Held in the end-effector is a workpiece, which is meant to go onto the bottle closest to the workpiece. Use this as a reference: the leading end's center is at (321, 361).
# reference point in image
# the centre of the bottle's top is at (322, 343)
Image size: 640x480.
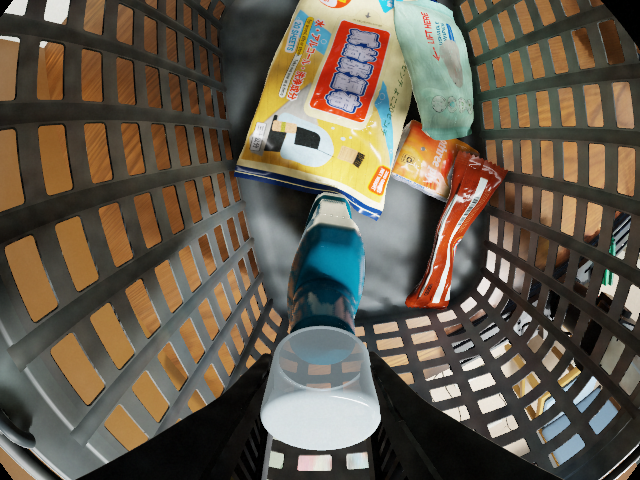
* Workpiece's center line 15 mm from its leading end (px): (320, 395)
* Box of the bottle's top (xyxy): [289, 317, 355, 366]
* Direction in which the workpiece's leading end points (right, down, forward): [0.02, -0.32, 0.95]
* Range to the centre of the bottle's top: 10.5 cm
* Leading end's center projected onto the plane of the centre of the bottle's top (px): (322, 340)
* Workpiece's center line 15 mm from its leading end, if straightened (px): (320, 394)
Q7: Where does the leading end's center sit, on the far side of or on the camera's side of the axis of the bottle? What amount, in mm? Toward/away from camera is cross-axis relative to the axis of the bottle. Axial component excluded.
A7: 1.5 mm to the camera's side
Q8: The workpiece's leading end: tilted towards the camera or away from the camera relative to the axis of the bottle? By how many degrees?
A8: 0 degrees
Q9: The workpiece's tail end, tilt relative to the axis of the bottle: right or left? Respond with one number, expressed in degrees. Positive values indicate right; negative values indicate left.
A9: +1
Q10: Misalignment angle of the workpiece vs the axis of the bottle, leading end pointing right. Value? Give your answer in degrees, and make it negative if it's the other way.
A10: -1
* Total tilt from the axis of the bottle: 1 degree
